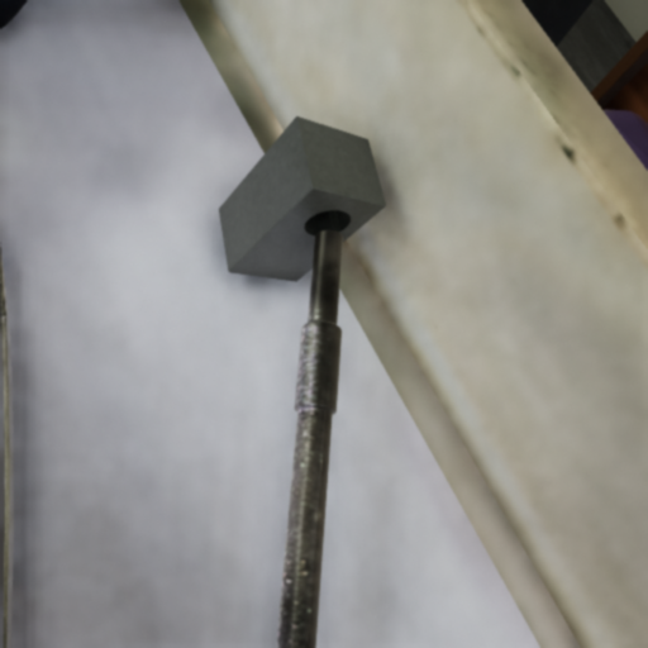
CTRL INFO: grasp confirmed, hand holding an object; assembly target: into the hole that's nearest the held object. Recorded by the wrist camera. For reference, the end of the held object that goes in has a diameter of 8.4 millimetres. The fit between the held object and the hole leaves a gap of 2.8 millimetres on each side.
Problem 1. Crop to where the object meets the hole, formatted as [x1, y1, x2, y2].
[240, 160, 420, 340]
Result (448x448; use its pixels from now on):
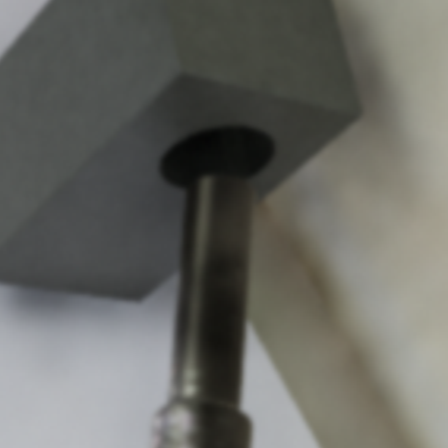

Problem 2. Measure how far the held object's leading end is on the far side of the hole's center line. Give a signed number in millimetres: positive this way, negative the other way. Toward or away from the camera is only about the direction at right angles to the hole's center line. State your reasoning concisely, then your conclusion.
Leading end at [221, 192], hole at [217, 159]
Gap along the axis ≈ 3.0 mm
Pushed straight in, it lands at [216, 171]
Its miss has a component of 11.6 px away from the camera
Scale that way ≈ 4.21 px/mm
Offset = 11.6 / 4.21 = 2.8 mm
So: +2.8

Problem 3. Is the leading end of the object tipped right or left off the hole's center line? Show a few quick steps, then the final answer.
Leading end at [221, 192]
30 mm back along its center line: [202, 421]
If it were straight, that would be at [273, 418]
The difference has a component of 69.5 px left
At about 8.86 px/mm, that's 69.5 / 8.86 = 7.8 mm
Its rear end leans asin(7.8 / 30) = 15° that way, so its leading end points right
So: right

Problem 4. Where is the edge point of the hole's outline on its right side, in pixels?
[275, 145]

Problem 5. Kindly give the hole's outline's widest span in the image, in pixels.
118 px

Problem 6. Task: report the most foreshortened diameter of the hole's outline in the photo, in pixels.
60 px

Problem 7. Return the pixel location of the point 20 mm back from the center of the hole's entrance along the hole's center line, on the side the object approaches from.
[251, 306]

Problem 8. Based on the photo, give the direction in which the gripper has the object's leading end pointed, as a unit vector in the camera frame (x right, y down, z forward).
[0.07, -0.92, 0.39]

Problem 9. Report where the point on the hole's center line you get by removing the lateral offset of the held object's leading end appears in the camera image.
[222, 180]

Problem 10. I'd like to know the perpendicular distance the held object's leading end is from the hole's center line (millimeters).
2.8 mm
